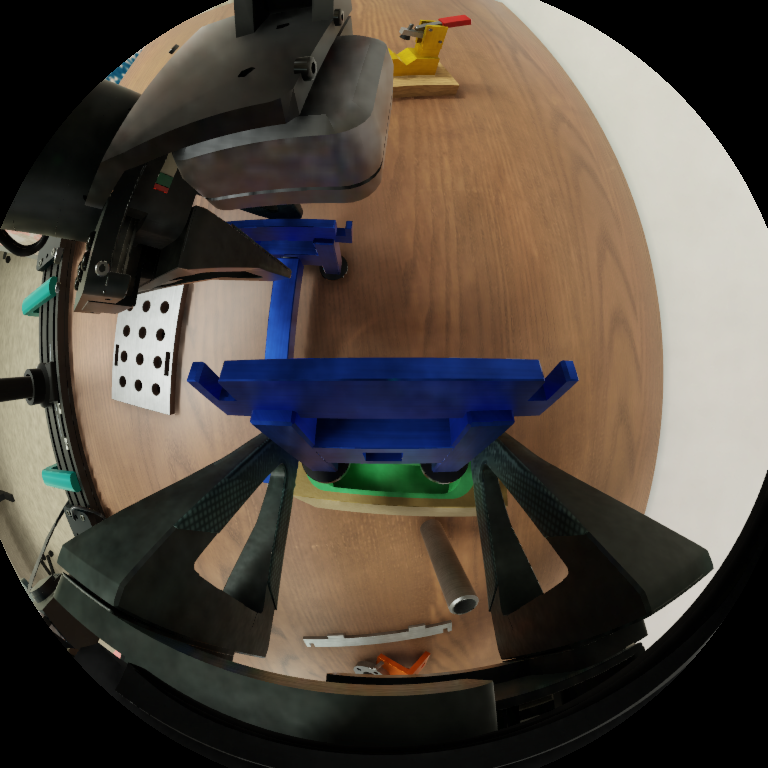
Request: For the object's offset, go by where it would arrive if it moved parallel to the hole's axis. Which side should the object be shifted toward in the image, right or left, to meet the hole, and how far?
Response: Right, 2.1 mm
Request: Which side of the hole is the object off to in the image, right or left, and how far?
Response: Left, 2.1 mm
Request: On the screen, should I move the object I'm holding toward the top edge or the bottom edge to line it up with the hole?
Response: top
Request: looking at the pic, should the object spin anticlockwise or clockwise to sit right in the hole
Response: clockwise
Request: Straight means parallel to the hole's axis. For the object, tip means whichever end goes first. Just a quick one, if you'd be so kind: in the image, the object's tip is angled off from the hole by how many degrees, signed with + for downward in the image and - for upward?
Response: -4°
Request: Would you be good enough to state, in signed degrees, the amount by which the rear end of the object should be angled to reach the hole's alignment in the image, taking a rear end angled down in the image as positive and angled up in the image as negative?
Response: -4°
